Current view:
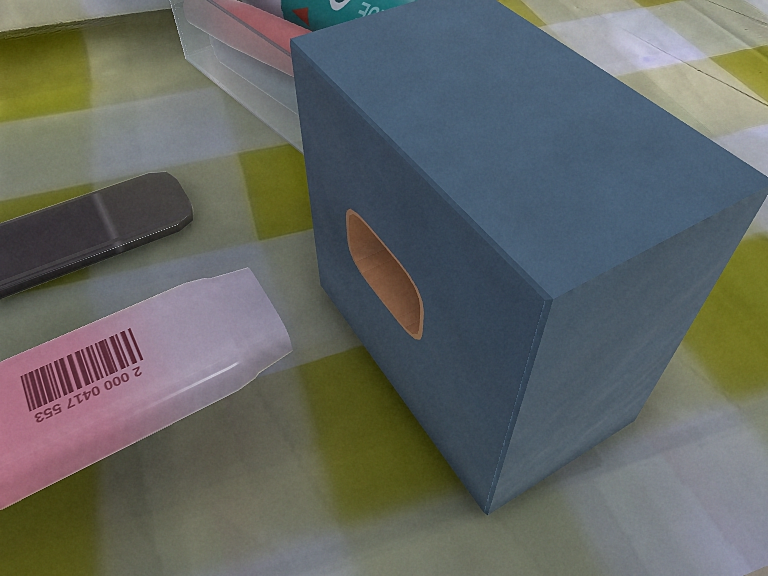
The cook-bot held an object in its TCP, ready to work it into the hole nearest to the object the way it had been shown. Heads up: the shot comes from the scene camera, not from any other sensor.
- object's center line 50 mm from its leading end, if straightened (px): (19, 420)
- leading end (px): (269, 308)

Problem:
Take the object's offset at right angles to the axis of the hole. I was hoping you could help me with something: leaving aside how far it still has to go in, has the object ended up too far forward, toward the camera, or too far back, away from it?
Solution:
forward

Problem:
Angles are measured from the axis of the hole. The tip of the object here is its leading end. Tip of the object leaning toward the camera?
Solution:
Yes

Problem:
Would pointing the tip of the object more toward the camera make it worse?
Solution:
Yes

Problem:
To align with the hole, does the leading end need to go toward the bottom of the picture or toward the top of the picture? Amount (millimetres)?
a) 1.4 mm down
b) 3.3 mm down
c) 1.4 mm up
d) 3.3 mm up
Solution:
b
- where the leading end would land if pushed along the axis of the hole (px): (383, 257)
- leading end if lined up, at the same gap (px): (272, 323)
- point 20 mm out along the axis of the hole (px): (304, 309)
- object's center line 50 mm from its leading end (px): (23, 422)
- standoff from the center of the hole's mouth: 27.7 mm
